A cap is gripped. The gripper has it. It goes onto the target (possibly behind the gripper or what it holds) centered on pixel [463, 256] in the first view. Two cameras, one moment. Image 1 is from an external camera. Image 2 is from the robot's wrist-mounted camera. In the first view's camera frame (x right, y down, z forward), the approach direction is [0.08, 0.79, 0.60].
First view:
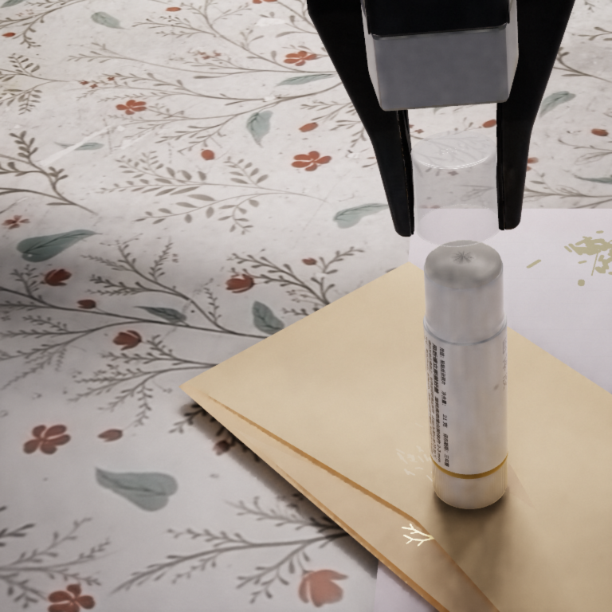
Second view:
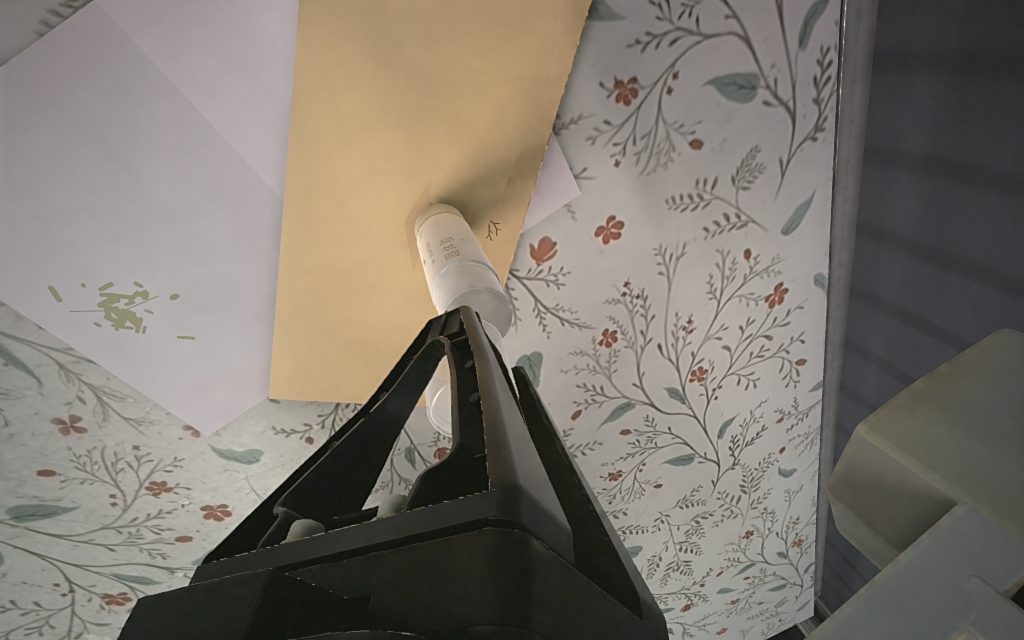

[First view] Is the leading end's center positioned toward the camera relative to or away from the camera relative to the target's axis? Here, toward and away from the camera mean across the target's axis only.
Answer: Away
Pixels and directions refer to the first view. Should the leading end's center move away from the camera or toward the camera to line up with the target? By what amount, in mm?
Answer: 8.8 mm toward
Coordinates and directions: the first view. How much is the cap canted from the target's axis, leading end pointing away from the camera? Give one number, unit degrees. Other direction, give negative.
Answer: -5
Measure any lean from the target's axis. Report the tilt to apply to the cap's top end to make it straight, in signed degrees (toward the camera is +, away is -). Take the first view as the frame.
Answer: +5°
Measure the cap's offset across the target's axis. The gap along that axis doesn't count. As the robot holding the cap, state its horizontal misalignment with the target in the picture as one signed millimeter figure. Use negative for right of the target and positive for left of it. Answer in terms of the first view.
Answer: +0.9 mm
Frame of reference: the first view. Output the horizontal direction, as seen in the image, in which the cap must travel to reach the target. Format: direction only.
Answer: right
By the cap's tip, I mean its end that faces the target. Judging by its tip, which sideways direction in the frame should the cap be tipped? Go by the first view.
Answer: Left
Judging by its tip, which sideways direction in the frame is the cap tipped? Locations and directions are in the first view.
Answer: Right
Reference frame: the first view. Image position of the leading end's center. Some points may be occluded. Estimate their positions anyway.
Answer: (458, 225)
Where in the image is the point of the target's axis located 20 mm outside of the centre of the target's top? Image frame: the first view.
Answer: (461, 199)
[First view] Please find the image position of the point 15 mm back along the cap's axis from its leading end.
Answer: (455, 180)
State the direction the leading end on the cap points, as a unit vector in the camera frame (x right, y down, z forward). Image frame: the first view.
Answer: [0.11, 0.84, 0.52]
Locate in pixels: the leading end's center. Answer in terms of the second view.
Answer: (462, 351)
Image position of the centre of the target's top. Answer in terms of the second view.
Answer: (480, 325)
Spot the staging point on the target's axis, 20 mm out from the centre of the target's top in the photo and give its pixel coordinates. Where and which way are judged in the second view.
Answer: (495, 360)
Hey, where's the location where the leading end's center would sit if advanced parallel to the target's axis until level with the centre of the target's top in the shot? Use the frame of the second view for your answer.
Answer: (459, 342)
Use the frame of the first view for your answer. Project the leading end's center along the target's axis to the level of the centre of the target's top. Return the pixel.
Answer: (459, 239)
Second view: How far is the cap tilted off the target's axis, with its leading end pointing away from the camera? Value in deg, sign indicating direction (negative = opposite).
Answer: -3
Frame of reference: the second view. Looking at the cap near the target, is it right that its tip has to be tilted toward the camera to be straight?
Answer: No
